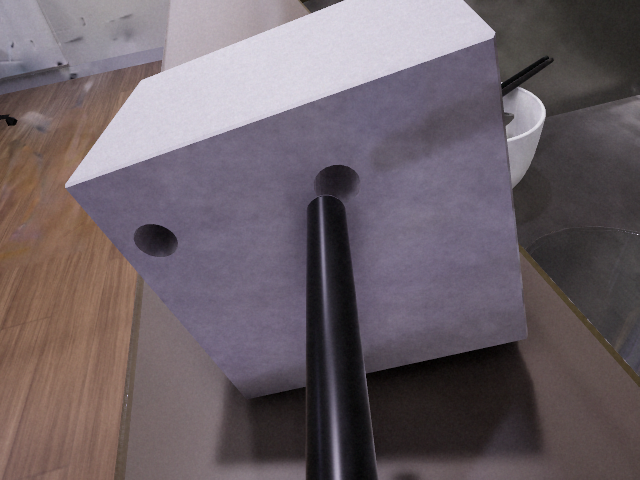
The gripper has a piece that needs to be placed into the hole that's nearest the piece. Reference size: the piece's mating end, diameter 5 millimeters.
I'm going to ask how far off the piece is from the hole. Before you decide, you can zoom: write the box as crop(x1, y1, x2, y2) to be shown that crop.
crop(170, 100, 520, 450)
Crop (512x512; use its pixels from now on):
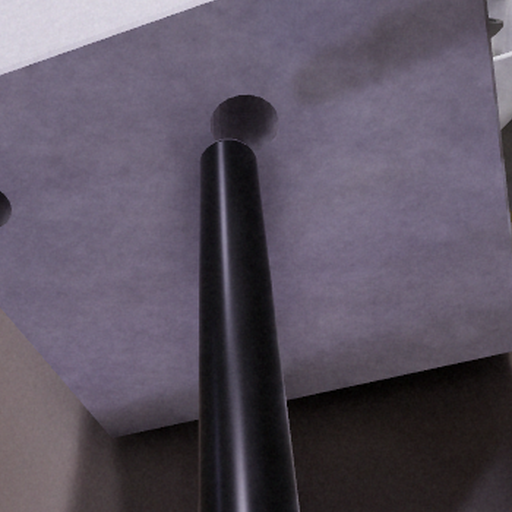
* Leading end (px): [227, 155]
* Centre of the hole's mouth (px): [244, 124]
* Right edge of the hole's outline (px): [279, 122]
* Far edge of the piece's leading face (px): [229, 177]
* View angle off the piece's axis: 39 deg
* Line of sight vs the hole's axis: 34 deg
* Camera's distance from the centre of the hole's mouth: 5.8 cm
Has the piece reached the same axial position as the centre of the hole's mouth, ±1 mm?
No
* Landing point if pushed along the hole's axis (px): [226, 125]
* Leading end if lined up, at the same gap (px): [247, 155]
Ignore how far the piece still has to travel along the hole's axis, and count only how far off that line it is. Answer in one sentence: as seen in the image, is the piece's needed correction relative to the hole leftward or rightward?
Its needed correction is rightward.
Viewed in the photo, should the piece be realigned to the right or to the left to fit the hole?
Right
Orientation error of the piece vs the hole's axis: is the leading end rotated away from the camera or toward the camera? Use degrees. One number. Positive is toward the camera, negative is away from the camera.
3
